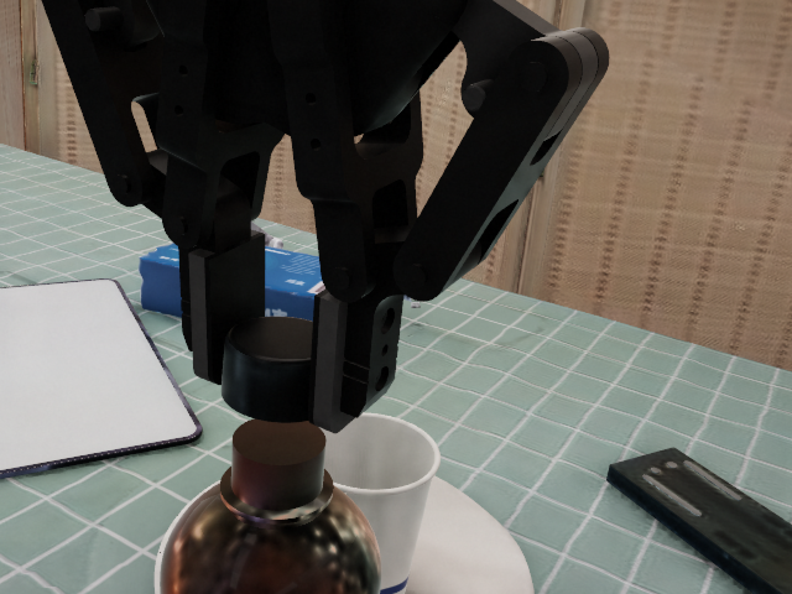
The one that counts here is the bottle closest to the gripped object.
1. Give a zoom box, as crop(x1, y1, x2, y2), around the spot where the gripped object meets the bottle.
crop(150, 310, 350, 510)
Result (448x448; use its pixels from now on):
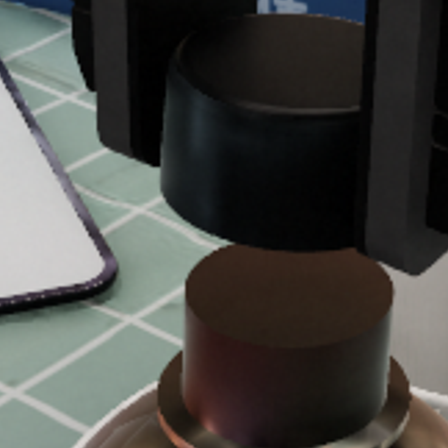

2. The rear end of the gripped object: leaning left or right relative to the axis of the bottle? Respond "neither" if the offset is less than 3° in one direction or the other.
neither
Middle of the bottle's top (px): (290, 288)
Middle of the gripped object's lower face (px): (292, 187)
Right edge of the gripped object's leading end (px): (422, 196)
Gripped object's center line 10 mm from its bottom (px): (298, 110)
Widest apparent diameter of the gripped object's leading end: 263 px
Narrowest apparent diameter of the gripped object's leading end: 123 px
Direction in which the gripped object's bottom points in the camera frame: [-0.13, 0.93, 0.35]

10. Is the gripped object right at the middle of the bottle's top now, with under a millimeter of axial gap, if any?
No
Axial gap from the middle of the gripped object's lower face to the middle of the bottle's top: 14 mm
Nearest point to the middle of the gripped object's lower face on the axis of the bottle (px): (295, 187)
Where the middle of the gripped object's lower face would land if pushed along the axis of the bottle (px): (287, 289)
